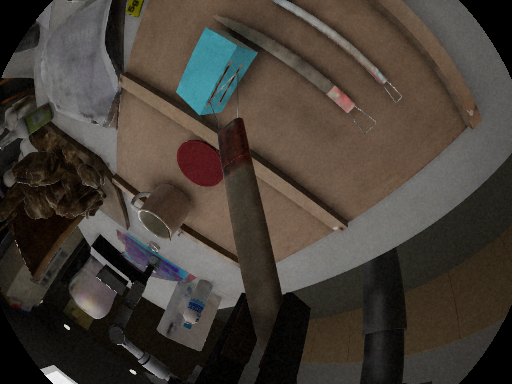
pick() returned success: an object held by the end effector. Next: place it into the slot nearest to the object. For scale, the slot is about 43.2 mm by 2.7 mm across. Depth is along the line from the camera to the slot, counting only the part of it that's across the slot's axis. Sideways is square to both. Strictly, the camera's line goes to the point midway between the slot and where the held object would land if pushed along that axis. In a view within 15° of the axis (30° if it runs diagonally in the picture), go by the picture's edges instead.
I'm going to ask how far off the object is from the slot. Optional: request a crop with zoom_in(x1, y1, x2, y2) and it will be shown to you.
zoom_in(150, 40, 410, 300)
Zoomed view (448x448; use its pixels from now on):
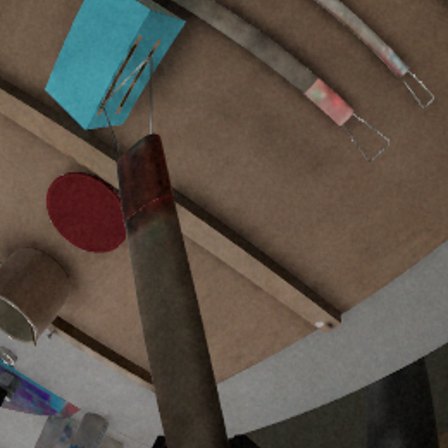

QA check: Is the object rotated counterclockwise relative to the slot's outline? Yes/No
No

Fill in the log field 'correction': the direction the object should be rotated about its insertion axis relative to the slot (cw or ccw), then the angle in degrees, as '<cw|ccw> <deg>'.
ccw 5

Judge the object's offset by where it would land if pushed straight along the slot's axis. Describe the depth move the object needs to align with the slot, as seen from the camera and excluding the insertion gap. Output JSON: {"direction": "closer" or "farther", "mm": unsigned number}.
{"direction": "farther", "mm": 3.0}

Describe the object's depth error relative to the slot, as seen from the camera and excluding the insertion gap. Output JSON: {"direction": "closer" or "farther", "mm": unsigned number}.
{"direction": "closer", "mm": 3.0}

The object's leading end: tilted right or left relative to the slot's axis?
Right

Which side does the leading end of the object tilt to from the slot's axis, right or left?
Right

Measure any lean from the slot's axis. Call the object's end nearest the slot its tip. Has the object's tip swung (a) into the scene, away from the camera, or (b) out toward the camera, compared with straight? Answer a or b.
a

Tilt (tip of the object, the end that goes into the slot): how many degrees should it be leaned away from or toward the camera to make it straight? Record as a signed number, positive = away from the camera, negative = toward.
-22°
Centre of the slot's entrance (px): (117, 77)
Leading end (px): (125, 80)
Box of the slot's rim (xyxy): [101, 43, 136, 108]
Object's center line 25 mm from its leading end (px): (130, 113)
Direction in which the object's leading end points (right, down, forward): [-0.21, -0.94, 0.27]
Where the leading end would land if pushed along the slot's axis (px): (117, 73)
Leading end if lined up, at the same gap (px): (125, 84)
